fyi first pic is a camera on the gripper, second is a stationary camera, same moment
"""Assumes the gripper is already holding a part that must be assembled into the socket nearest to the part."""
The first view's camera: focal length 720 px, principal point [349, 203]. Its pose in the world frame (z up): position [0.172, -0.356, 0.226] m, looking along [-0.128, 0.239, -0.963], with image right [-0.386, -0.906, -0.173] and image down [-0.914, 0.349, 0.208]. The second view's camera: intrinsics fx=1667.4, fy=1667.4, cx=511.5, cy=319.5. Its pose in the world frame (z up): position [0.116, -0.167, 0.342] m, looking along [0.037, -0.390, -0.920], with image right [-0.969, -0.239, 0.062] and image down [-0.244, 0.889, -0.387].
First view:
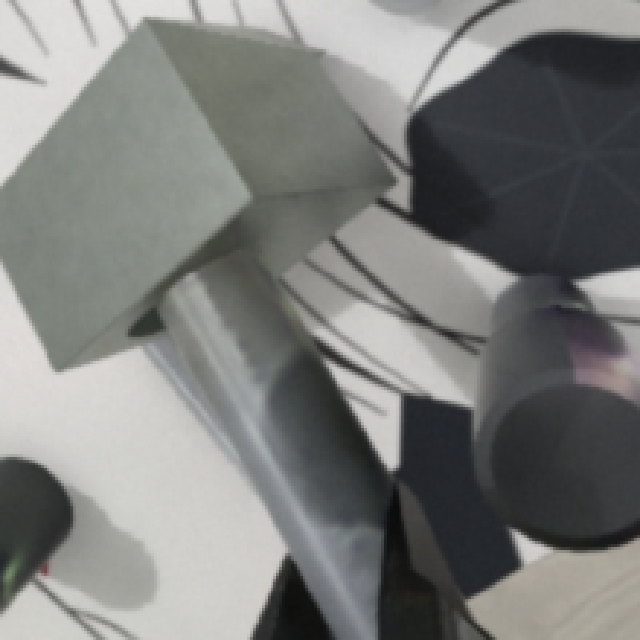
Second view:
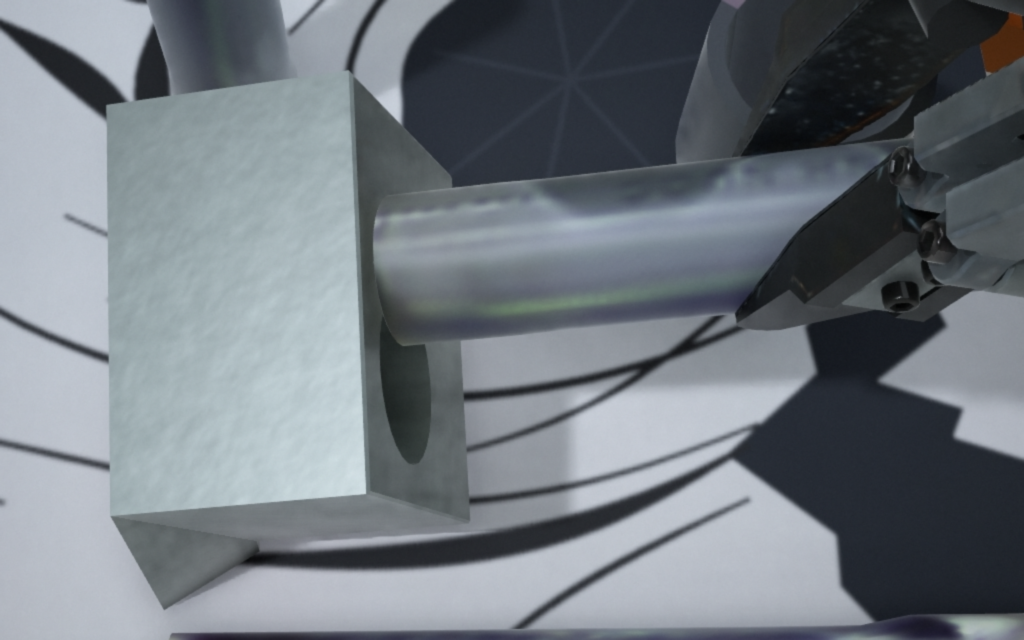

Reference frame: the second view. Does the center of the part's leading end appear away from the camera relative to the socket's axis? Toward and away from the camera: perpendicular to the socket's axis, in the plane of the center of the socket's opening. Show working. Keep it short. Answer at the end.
The second view: leading end at [395, 270], socket at [406, 377]
The first view: leading end at [209, 278], socket at [185, 304]
Let g be the gap along the axis, d the offset away from the second view's camera, and s the offset downward in the second view
s ≈ -18.7 mm
In the second view it looks -0.1 mm out along the axis: 0.96 g + 0.28 d + 0.01 s = -0.1
In the first view it looks 7.3 mm across the axis (right is positive): 0.82 d - 0.58 s = 7.3
Solving: g = 1.4 mm, d = -4.3 mm
Final answer: no
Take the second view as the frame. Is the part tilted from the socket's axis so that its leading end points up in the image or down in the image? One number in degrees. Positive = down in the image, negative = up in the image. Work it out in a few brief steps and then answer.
Leading end at [395, 270]
50 mm back along its center line: [682, 241]
If it were straight, that would be at [682, 237]
The difference has a component of 3.5 px down in the image
At about 5.99 px/mm, that's 3.5 / 5.99 = 0.6 mm
Its rear end leans asin(0.6 / 50) = 1° that way, so its leading end points up in the image
Final answer: -1
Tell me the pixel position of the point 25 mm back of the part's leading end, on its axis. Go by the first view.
[263, 375]
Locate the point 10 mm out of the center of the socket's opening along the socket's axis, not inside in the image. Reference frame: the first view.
[205, 339]
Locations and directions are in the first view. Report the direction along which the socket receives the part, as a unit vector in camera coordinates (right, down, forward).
[-0.52, -0.82, 0.22]
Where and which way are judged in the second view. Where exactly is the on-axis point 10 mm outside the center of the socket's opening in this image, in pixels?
[461, 371]
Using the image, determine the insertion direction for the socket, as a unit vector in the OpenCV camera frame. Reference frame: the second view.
[-0.97, 0.10, 0.21]
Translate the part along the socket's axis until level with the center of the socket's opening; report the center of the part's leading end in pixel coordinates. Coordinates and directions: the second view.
[388, 271]
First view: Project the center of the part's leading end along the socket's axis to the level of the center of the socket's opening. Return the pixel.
[206, 273]
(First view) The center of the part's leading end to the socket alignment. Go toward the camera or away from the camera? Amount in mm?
17.5 mm away
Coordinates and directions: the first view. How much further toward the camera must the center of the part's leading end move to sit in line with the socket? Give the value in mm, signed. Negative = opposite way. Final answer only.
-17.5
